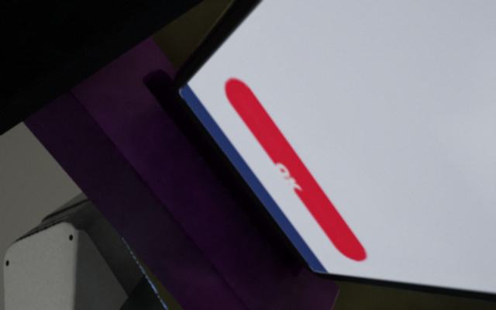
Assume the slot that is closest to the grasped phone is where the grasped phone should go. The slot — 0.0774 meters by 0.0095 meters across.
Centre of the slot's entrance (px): (230,176)
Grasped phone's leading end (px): (248,180)
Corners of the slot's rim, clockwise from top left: (139,77), (161,66), (307,258), (296,280)
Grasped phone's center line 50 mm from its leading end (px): (376,142)
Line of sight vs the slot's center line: 42°
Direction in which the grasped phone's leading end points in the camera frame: [-0.49, 0.21, 0.84]
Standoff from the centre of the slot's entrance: 1.2 mm
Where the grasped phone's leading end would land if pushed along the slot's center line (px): (245,181)
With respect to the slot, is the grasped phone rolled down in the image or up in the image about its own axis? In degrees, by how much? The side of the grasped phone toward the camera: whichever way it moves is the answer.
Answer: 0°
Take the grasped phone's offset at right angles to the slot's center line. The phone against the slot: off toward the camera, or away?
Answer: away
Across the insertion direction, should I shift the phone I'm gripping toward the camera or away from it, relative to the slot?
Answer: I should shift it toward the camera.
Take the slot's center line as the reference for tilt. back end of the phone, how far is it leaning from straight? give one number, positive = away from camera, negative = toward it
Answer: -14°
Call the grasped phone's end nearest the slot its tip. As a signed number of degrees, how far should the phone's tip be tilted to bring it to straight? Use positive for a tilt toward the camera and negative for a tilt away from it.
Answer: +14°
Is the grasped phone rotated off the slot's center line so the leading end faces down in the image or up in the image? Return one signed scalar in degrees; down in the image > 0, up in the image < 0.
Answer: -4
